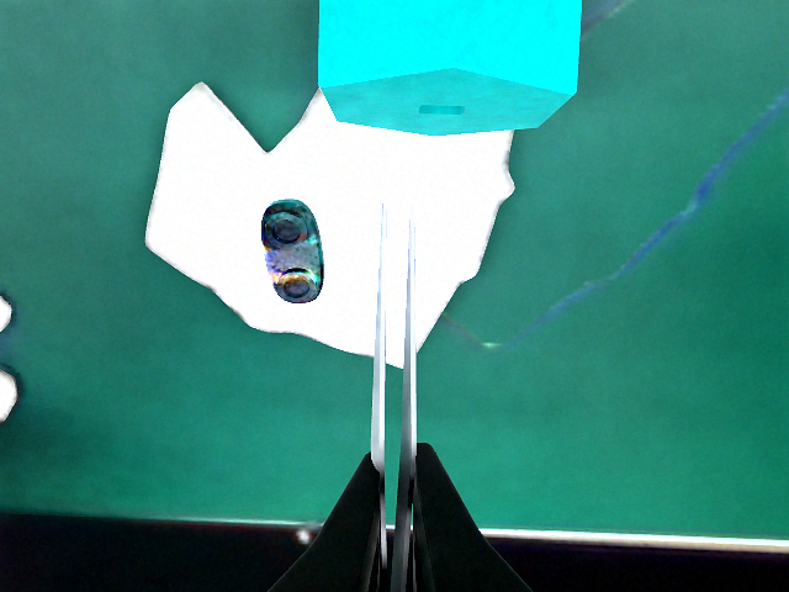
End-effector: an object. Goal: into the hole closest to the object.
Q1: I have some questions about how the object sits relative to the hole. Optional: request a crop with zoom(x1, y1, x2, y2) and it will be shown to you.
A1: zoom(200, 40, 580, 420)
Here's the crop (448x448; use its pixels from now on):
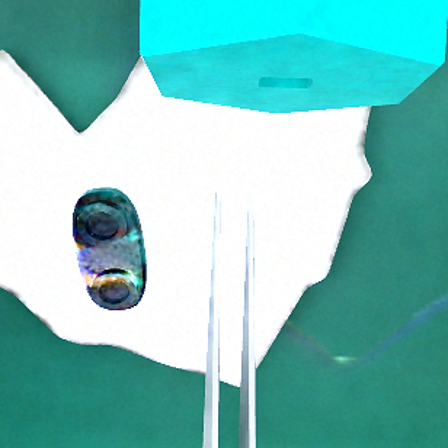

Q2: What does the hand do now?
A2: Twist the object 14° counterclockwise, as seen from its rear end. Move the object 0.71 cm right. Then push it straight in.

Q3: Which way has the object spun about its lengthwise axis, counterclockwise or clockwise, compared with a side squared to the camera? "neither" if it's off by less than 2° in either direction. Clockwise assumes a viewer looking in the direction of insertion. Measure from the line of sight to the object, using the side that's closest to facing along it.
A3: clockwise

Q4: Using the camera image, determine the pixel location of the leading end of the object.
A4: (234, 192)

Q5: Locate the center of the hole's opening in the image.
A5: (285, 83)

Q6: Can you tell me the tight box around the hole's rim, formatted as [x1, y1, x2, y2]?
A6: [258, 77, 314, 88]

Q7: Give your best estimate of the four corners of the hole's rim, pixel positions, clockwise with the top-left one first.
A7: (259, 77), (314, 78), (309, 88), (258, 87)

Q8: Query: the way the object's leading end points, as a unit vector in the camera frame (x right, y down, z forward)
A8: [0.02, -1.00, -0.07]

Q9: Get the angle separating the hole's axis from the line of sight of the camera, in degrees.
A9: 76

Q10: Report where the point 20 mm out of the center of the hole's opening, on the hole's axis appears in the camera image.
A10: (280, 216)

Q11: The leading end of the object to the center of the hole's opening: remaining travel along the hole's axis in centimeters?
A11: 1.66 cm

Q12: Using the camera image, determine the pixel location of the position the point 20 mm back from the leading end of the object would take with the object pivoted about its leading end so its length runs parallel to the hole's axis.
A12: (230, 322)

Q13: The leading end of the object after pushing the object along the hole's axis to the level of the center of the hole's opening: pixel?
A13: (238, 82)

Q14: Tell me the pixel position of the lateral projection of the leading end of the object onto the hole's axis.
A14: (281, 194)
